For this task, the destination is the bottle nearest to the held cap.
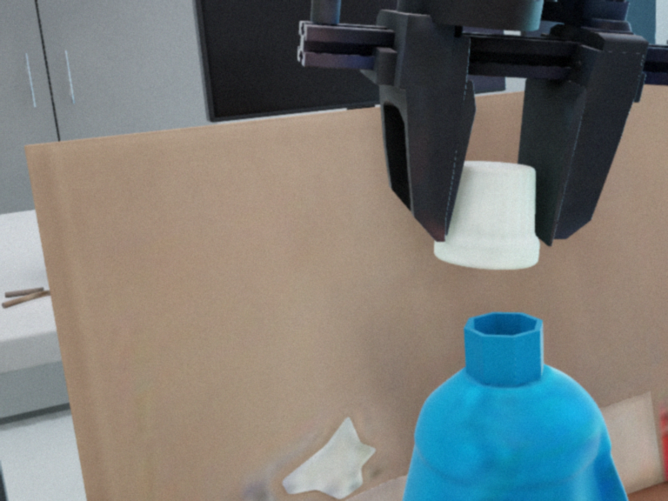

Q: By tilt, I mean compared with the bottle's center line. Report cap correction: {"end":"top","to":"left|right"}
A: {"end":"top","to":"left"}

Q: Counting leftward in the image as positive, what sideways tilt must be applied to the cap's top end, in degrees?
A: 7°

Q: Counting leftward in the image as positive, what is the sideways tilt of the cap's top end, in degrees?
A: -7°

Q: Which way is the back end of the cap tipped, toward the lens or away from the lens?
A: Away from the lens

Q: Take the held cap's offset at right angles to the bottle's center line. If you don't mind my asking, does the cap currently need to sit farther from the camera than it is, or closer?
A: farther

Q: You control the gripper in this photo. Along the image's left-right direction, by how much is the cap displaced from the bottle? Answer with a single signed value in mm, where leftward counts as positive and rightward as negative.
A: +3.9 mm

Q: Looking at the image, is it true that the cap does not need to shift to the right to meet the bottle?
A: No

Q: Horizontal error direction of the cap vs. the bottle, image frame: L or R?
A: L
